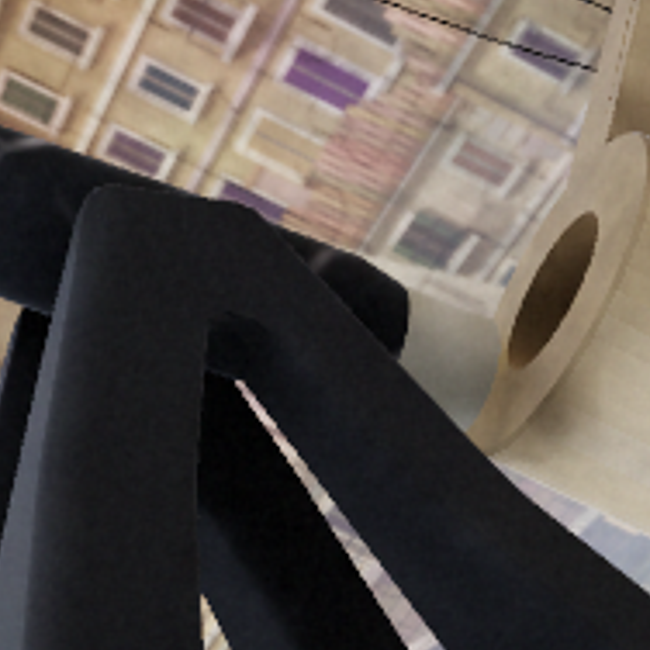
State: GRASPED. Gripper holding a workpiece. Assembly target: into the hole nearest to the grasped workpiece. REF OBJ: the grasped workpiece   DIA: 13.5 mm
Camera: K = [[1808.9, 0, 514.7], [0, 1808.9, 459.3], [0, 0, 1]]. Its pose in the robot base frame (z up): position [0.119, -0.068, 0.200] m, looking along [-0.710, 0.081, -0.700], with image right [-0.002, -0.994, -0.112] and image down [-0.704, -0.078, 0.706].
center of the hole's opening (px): [551, 290]
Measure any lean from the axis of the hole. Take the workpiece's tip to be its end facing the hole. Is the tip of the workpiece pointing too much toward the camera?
No
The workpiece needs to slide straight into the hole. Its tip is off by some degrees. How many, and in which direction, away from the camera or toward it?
10 degrees, away from the camera.
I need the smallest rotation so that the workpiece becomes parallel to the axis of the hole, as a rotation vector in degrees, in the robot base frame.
[-10, 6, 2]
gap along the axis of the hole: 0.29 cm
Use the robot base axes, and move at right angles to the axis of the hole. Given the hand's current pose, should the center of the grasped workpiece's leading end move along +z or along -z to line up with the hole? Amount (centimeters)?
-z, 0.51 cm
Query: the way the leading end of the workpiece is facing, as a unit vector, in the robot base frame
[-0.52, -0.83, -0.20]
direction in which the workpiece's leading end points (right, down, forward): [0.85, 0.29, 0.44]
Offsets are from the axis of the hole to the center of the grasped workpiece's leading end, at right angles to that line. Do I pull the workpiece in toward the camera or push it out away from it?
Pull it in toward the camera, 1.9 mm.
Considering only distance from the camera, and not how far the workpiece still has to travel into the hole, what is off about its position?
It is too far from the camera
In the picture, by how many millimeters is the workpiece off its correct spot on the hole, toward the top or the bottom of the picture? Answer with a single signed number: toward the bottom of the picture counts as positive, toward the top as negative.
+10.3 mm
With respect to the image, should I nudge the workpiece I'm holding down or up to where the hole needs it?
up
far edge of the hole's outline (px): [530, 283]
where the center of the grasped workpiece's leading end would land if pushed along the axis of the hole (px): [494, 391]
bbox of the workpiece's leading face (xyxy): [434, 316, 500, 439]
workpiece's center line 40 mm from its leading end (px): [34, 223]
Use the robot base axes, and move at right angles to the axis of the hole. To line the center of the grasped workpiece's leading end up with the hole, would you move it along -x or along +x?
+x
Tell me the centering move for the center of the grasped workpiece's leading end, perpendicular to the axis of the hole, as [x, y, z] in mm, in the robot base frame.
[8.0, -4.6, -5.1]
